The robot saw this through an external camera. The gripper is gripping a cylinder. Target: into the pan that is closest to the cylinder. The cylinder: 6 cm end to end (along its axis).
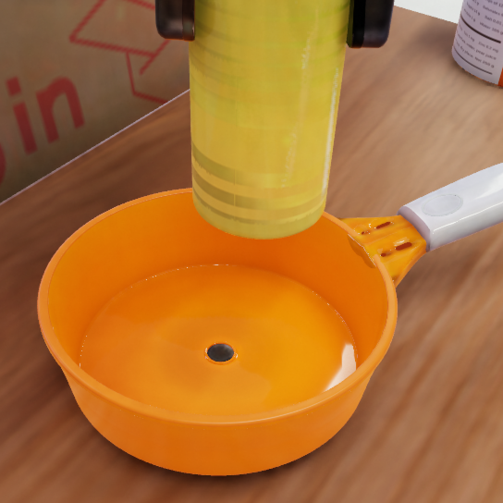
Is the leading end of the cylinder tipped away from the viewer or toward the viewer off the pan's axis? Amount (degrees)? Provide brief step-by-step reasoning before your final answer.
Leading end at (259, 200)
30 mm back along its center line: (266, 68)
If it were straight, that would be at (266, 68)
The difference has a component of 0.9 px toward the viewer
At about 2.31 px/mm, that's 0.9 / 2.31 = 0.4 mm
Its upper end leans asin(0.4 / 30) = 1° that way, so its leading end points away from the viewer
So: 1° away
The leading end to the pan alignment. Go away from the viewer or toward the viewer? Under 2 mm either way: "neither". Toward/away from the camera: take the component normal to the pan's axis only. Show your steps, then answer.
Leading end at (259, 200), pan at (221, 285)
Gap along the axis ≈ 28.2 mm
Pushed straight in, it lands at (253, 296)
Its miss has a component of 9.2 px toward the viewer
Scale that way ≈ 2.62 px/mm
Offset = 9.2 / 2.62 = 3.5 mm
So: Away
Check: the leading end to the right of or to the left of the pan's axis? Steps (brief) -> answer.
Leading end at (259, 200), pan at (221, 285)
Gap along the axis ≈ 28.2 mm
Pushed straight in, it lands at (253, 296)
Its miss has a component of 33.1 px to the right
Scale that way ≈ 3.99 px/mm
Offset = 33.1 / 3.99 = 8.3 mm
So: Right
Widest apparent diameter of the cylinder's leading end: 132 px
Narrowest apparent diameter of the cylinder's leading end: 77 px
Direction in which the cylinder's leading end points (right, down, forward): [-0.06, 0.69, 0.72]
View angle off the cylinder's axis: 55°
